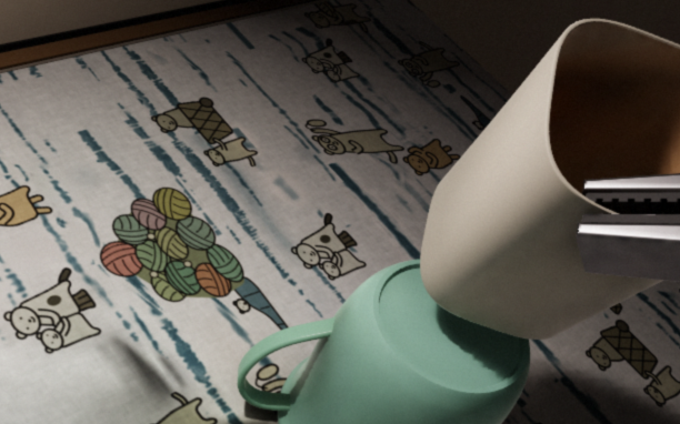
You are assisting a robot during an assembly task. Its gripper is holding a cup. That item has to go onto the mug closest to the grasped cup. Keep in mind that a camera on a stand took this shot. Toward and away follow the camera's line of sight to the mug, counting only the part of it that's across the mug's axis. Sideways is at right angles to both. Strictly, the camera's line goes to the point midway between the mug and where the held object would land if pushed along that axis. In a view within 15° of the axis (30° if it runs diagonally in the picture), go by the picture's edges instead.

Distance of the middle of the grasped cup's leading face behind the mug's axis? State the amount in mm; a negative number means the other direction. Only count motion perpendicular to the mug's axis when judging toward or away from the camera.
24.4

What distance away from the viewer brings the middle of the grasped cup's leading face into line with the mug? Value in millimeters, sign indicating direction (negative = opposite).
-24.4

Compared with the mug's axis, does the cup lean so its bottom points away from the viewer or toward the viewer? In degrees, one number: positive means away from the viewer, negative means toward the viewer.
16.4
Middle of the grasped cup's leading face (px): (498, 255)
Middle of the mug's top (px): (452, 322)
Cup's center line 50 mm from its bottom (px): (562, 203)
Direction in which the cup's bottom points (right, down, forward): [-0.24, 0.39, 0.89]
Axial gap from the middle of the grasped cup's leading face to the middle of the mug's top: 22.1 mm
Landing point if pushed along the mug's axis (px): (473, 287)
